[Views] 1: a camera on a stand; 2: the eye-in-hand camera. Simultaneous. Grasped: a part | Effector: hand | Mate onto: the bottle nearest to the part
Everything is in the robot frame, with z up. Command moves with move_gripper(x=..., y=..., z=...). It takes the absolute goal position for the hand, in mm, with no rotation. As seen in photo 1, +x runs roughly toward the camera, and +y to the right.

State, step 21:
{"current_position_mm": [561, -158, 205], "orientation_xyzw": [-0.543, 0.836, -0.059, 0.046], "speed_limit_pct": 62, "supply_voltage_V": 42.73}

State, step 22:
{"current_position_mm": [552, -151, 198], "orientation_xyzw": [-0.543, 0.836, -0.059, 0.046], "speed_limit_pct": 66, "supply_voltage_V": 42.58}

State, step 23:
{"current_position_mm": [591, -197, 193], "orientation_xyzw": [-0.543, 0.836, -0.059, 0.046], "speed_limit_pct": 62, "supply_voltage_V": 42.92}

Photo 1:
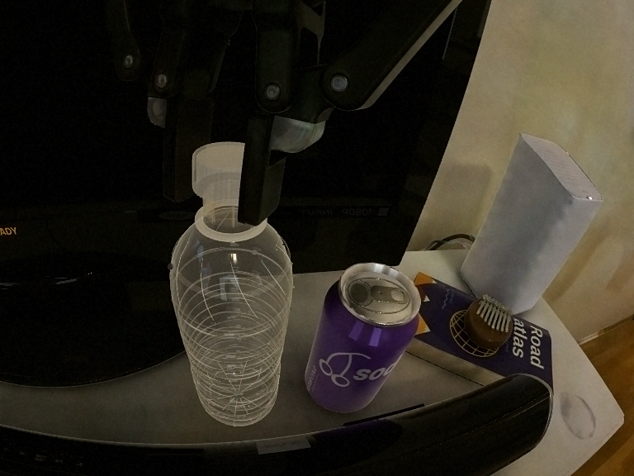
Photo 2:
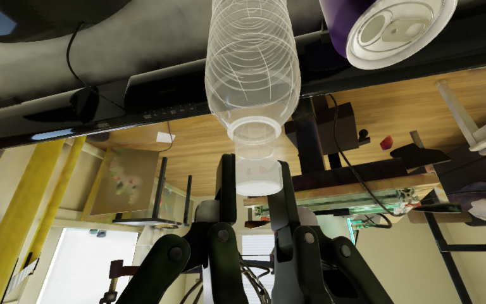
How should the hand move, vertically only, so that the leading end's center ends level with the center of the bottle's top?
move_gripper(x=591, y=-197, z=186)

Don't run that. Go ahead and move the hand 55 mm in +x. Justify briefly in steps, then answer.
Now at [591, -197, 193]
Move by [55, 0, 0]
x: 591 + 55 = 646
y: -197 + 0 = -197
z: 193 + 0 = 193
So: move_gripper(x=646, y=-197, z=193)
